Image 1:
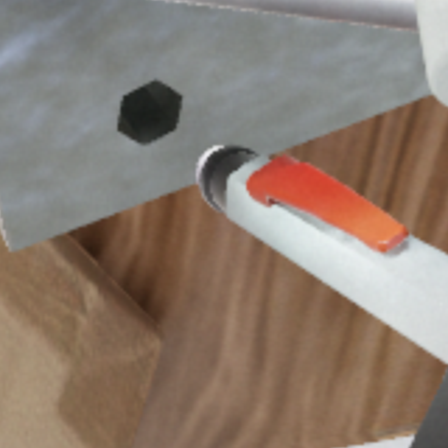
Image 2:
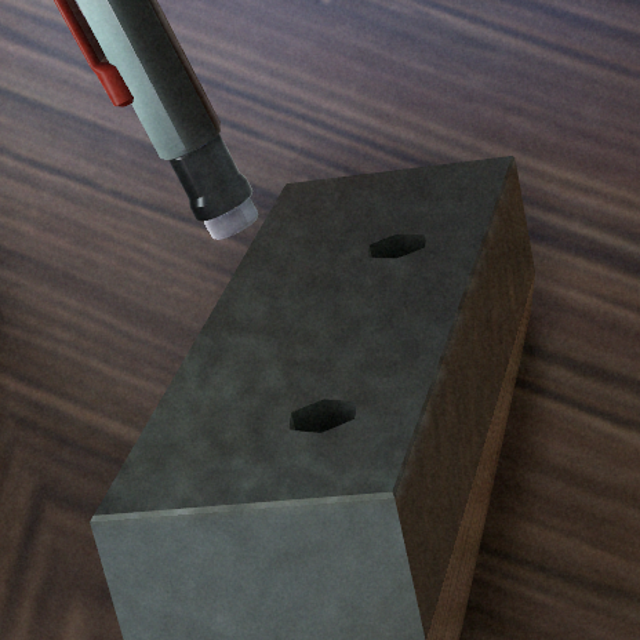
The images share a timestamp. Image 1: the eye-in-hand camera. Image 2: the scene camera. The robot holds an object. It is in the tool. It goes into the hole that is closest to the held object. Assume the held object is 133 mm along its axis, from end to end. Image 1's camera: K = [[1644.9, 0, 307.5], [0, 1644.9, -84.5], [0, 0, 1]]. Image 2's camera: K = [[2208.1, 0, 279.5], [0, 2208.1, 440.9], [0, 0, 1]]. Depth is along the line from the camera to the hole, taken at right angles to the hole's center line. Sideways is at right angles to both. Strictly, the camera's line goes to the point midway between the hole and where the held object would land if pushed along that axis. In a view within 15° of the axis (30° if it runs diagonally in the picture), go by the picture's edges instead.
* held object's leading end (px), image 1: (220, 171)
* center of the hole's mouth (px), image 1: (149, 112)
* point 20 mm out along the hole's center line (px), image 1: (204, 186)
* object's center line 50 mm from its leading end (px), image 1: (419, 292)
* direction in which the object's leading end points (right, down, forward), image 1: [-0.40, -0.07, 0.91]
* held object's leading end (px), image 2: (237, 228)
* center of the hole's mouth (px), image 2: (322, 415)
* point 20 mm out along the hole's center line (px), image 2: (289, 271)
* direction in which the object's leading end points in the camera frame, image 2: [0.45, 0.84, 0.29]
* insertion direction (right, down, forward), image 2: [0.21, 0.88, 0.43]
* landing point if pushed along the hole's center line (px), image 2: (281, 417)
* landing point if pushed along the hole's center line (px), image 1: (146, 75)
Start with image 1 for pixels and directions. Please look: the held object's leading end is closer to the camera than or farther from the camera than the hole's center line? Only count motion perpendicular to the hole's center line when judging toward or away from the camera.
closer
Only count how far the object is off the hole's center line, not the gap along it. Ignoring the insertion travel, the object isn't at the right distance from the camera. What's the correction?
Move it farther from the camera.
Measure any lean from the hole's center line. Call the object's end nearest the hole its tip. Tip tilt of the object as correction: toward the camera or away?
As correction, the tip should be tilted 14° toward the camera.
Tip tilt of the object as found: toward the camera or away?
As found, the tip is tilted 14° away from the camera.
